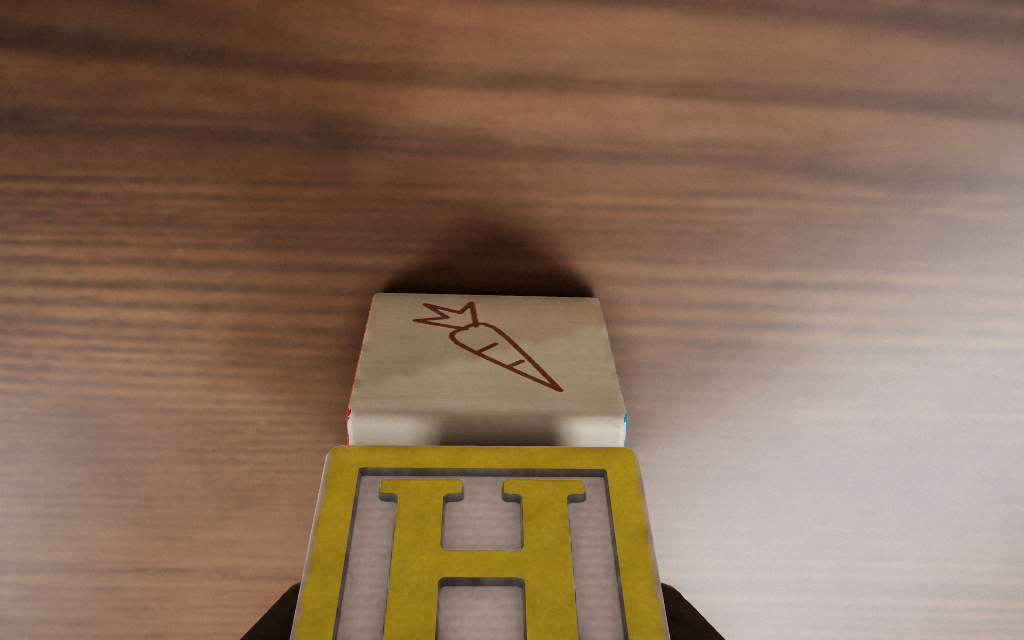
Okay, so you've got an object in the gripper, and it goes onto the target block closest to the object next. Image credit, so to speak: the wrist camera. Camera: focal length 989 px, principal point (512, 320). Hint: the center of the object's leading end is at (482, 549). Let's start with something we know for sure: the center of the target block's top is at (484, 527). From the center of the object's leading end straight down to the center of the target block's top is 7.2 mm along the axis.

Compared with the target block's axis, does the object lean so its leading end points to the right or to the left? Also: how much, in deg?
0.5° right
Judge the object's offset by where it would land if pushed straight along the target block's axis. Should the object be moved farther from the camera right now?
Yes
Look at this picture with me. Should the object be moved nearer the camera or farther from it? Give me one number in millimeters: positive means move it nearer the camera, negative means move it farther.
-3 mm
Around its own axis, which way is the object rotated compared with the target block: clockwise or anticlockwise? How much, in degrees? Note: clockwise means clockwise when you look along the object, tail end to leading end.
1.0° anticlockwise
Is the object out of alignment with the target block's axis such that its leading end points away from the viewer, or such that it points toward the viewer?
Toward
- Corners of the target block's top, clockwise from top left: (343, 411), (631, 416), (608, 628), (353, 626)
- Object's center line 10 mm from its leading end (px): (481, 630)
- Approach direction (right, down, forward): [-0.03, -0.46, 0.89]
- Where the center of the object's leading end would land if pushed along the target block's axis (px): (482, 506)
